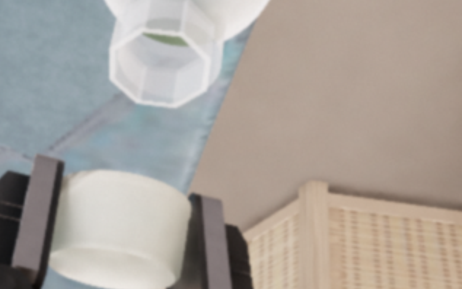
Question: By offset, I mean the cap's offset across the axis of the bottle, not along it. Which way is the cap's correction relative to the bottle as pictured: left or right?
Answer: Right

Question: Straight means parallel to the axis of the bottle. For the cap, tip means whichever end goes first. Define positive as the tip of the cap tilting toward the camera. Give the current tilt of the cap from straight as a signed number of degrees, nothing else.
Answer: 17

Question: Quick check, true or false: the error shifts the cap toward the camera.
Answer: False

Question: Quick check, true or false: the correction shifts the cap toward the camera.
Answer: True

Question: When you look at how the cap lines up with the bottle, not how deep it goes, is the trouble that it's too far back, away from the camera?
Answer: Yes
